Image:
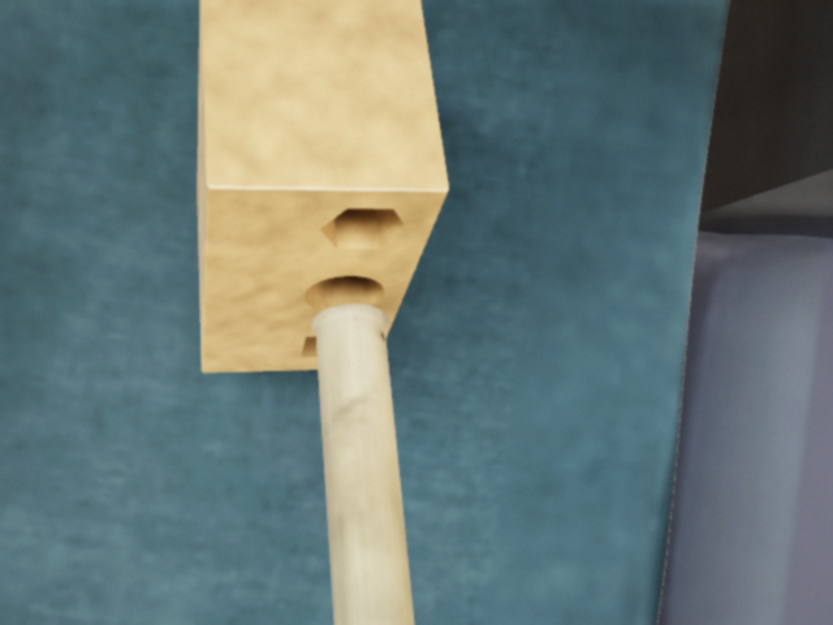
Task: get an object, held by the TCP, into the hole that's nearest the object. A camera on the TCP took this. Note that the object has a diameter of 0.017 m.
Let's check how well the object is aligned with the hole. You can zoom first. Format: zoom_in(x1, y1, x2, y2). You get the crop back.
zoom_in(120, 165, 580, 625)
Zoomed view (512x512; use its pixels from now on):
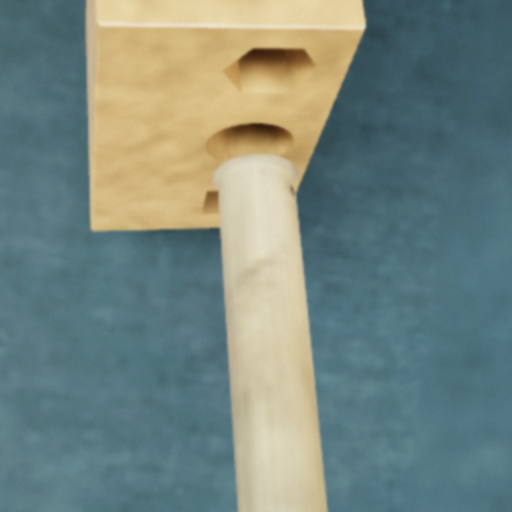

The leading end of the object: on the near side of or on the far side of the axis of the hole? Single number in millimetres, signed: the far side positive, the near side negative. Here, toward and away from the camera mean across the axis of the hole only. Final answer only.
0.2

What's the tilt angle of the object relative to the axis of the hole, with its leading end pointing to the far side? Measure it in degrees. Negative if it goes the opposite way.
6

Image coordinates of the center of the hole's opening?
[249, 144]

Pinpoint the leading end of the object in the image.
[255, 176]

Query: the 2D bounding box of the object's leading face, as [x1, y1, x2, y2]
[212, 153, 298, 198]

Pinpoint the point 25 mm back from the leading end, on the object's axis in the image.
[264, 292]

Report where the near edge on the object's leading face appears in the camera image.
[253, 153]

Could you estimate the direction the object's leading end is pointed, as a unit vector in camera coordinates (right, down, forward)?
[-0.10, -0.85, 0.52]

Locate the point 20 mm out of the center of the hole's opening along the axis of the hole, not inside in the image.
[258, 237]

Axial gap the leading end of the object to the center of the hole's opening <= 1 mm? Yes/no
no

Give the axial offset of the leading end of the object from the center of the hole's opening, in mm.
7.1

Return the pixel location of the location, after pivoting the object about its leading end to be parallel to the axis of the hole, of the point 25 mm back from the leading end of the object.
[267, 297]

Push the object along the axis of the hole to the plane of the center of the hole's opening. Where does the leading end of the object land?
[252, 144]
